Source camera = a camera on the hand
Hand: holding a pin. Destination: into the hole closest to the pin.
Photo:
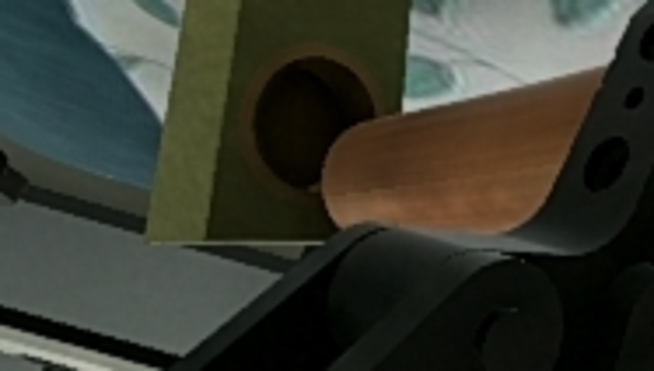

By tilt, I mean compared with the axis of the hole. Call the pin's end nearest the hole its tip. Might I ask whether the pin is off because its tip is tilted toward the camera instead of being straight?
No
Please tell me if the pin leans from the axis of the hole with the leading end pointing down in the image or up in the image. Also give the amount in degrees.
2 degrees down
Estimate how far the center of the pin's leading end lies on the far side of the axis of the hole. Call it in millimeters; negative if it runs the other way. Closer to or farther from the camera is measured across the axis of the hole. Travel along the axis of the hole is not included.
6
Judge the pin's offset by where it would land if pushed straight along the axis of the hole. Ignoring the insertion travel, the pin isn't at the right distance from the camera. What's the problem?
It's too far from the camera.
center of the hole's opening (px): (318, 122)
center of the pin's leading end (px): (374, 180)
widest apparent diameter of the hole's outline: 134 px
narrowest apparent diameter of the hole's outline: 122 px
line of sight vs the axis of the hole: 31 degrees
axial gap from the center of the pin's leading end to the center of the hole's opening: 9 mm
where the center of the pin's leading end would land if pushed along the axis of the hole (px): (349, 182)
